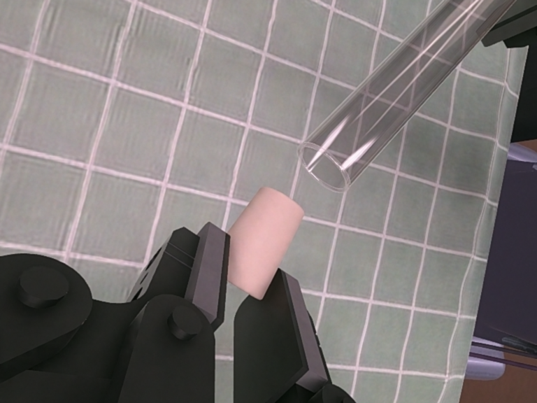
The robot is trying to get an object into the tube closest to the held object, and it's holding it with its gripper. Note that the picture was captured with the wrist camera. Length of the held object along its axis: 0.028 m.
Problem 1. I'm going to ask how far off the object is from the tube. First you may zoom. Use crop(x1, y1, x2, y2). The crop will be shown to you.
crop(150, 140, 370, 360)
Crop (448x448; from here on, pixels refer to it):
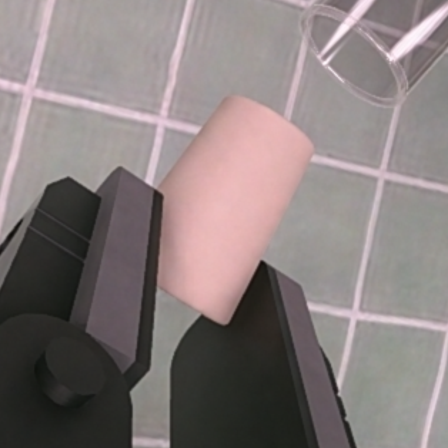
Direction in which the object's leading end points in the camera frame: [0.52, -0.83, 0.22]
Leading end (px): [270, 123]
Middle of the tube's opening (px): [348, 60]
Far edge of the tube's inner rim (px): [333, 76]
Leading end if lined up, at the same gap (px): [284, 128]
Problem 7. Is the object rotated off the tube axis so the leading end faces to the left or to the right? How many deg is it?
Left, 11°
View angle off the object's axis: 76°
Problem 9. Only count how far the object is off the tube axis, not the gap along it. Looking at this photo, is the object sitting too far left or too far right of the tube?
It's sitting too far left.
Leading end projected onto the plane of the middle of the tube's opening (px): [332, 57]
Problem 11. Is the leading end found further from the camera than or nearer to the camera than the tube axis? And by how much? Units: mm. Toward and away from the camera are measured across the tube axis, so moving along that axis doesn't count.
Further, 3.1 mm
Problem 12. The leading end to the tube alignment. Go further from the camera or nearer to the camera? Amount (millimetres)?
Nearer, 3.1 mm
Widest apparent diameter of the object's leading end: 106 px
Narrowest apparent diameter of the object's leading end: 26 px
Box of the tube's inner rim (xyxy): [304, 16, 396, 102]
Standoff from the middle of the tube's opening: 14.2 mm
